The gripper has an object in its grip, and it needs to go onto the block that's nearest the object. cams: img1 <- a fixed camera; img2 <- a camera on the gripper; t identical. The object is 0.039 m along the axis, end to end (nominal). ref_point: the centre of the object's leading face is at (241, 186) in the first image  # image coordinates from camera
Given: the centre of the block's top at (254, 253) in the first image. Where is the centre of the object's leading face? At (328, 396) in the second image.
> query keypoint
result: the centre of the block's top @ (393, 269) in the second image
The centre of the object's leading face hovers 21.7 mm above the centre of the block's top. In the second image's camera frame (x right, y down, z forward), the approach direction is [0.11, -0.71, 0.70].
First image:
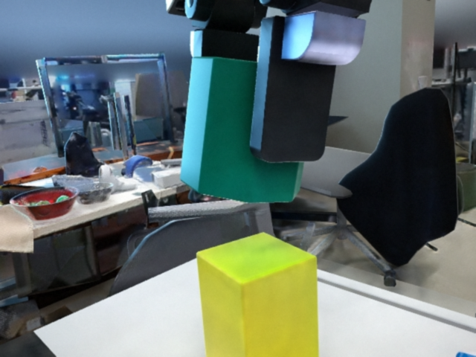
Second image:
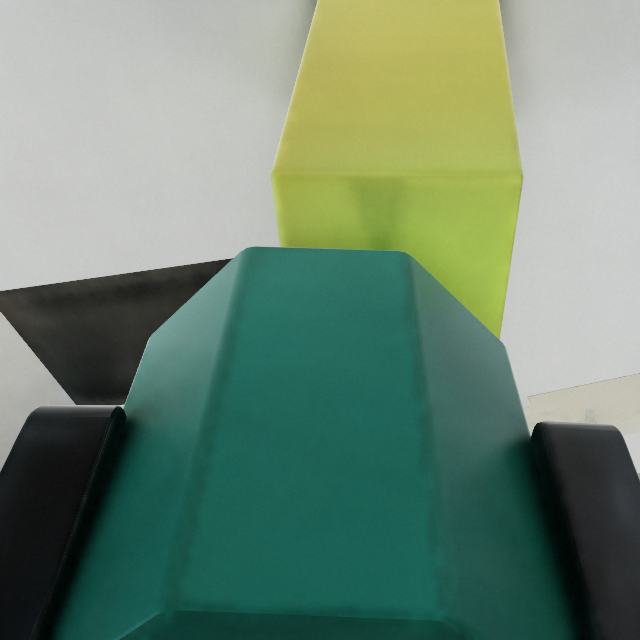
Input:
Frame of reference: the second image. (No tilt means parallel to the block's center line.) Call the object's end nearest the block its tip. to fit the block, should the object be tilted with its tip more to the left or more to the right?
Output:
right
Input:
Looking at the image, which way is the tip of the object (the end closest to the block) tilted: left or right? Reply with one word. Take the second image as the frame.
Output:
left
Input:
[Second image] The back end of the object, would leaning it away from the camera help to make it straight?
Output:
Yes
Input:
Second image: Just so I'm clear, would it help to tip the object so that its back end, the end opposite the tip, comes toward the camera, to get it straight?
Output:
No
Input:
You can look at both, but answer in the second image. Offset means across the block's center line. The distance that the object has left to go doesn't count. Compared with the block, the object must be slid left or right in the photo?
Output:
Right
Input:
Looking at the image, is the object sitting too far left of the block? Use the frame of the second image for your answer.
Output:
Yes
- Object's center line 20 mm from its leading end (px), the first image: (249, 127)
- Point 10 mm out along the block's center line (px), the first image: (252, 225)
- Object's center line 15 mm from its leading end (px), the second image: (324, 501)
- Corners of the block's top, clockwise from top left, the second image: (266, 173), (527, 174), (500, 350), (290, 343)
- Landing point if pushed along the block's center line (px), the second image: (345, 266)
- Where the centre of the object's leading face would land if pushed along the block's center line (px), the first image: (245, 247)
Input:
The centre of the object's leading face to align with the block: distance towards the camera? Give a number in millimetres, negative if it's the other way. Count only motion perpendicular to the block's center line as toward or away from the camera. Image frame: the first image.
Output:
5.6
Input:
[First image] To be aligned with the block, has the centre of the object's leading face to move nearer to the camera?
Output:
Yes
